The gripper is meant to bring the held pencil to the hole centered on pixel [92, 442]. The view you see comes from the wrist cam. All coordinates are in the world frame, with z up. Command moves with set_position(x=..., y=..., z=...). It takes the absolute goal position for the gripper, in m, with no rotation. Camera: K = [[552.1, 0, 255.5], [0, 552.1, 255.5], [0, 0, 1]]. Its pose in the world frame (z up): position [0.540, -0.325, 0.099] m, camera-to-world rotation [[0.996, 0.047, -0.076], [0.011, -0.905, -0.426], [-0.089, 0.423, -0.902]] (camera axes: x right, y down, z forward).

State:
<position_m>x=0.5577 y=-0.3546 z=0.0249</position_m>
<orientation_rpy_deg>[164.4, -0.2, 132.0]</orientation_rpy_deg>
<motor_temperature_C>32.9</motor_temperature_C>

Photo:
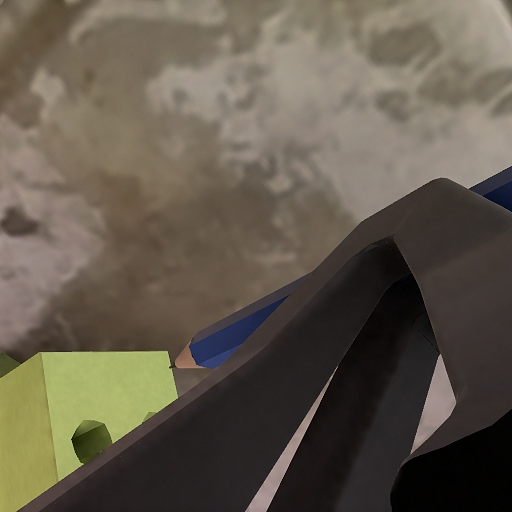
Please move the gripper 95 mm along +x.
set_position(x=0.6527, y=-0.3546, z=0.0249)

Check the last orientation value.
[164.4, -0.2, 132.0]
